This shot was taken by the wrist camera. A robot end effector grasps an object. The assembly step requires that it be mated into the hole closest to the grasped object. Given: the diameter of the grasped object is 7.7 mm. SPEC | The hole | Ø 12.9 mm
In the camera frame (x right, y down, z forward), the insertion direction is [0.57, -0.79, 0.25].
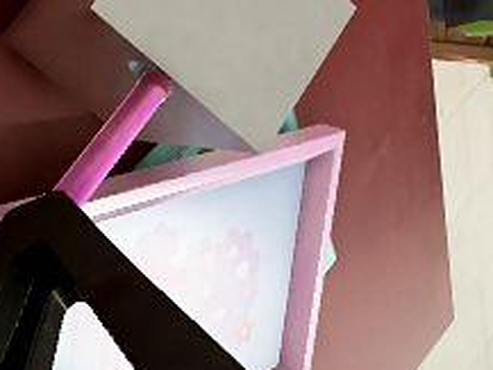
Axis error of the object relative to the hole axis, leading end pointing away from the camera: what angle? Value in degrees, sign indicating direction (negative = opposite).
17.0
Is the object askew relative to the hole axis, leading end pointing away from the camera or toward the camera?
Away
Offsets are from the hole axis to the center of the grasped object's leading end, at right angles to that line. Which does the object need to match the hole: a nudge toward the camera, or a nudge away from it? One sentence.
It needs a nudge away from the camera.
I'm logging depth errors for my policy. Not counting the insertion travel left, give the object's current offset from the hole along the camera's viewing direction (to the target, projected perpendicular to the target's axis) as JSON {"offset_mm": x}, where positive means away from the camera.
{"offset_mm": -7.5}
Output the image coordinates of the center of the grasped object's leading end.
(159, 79)
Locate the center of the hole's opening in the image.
(150, 77)
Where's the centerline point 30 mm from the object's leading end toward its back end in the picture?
(89, 169)
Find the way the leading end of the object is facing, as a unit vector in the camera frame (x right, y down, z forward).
[0.55, -0.65, 0.52]
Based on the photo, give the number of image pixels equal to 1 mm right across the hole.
4.0
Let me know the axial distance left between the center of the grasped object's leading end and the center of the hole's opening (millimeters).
1.3 mm
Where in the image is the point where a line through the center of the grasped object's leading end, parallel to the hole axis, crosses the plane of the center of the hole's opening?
(162, 75)
